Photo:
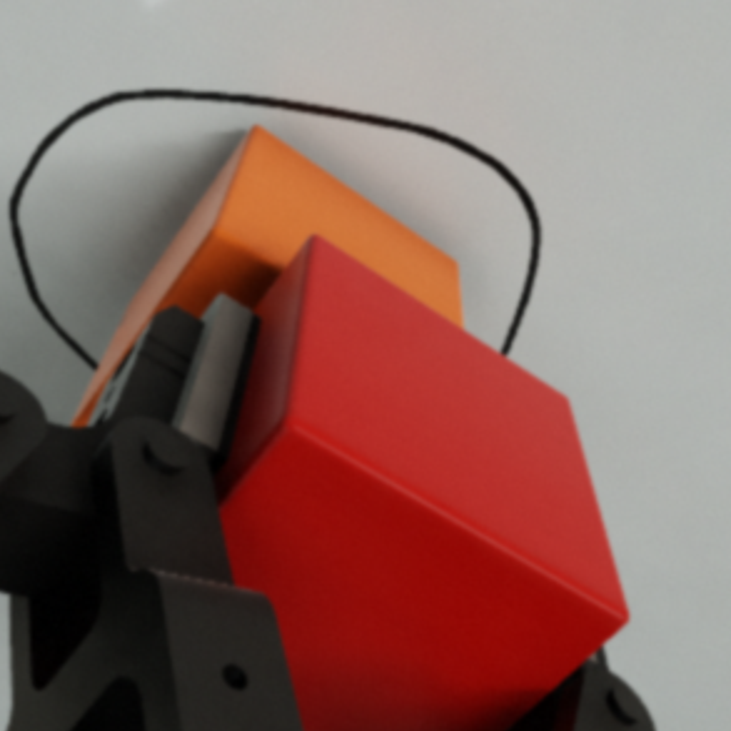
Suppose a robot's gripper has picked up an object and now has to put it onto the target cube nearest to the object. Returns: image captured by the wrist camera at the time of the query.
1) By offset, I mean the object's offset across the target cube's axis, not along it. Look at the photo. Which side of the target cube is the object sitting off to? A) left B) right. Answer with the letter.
B
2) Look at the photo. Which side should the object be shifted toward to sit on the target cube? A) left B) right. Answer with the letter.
A
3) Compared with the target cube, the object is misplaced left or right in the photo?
Right
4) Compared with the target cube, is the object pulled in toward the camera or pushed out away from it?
Pulled in
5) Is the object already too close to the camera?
Yes
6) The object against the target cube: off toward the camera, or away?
toward the camera
